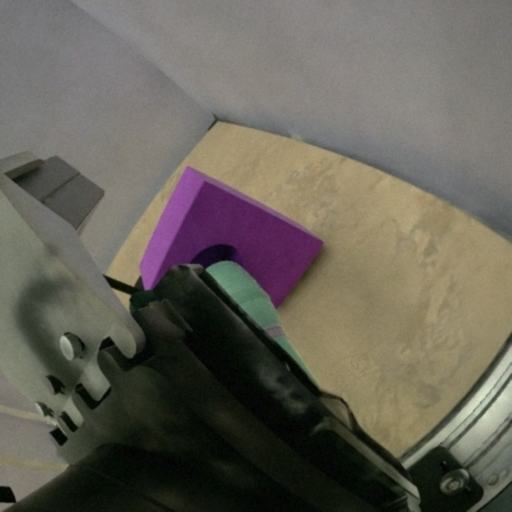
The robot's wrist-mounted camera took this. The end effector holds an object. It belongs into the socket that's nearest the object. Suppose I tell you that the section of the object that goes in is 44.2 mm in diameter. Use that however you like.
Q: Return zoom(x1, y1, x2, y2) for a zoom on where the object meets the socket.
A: zoom(160, 230, 270, 340)
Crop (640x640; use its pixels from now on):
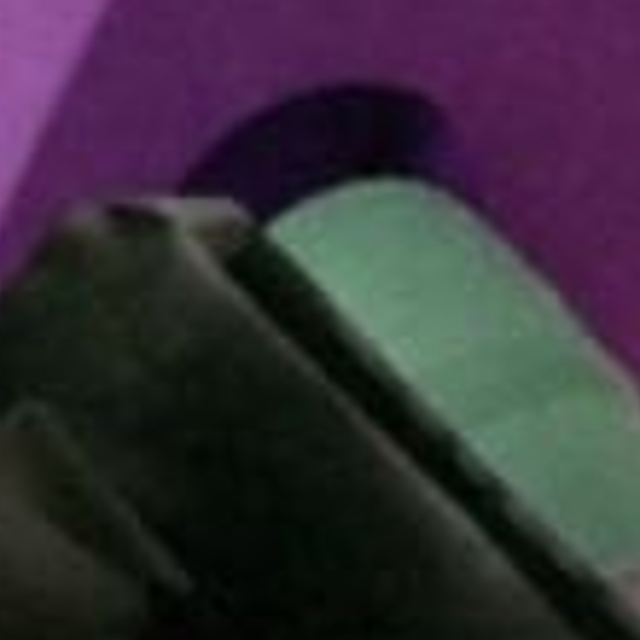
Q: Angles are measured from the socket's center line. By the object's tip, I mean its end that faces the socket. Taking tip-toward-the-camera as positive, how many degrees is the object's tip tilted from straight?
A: 8.5 degrees
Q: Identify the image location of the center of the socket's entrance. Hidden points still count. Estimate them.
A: (323, 238)
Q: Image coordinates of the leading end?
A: (334, 269)
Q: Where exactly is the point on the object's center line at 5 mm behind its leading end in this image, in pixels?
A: (350, 296)
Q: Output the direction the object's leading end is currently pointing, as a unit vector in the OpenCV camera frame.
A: [-0.49, -0.65, 0.59]
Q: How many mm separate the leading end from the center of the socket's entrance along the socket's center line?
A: 6.2 mm
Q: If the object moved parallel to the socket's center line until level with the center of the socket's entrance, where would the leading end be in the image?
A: (317, 242)
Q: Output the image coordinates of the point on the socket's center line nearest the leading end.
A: (341, 266)
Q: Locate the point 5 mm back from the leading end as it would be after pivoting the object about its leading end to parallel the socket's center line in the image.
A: (349, 293)
